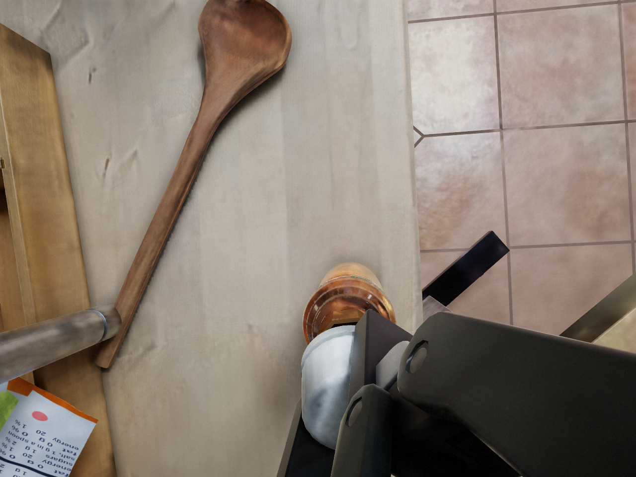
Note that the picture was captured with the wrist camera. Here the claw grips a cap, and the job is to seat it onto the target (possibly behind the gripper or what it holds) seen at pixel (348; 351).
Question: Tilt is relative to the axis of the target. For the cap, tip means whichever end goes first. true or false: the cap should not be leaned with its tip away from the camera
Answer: false
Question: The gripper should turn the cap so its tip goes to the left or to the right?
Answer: So the tip goes to the right.
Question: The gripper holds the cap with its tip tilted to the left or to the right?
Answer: The tip is tilted to the left.
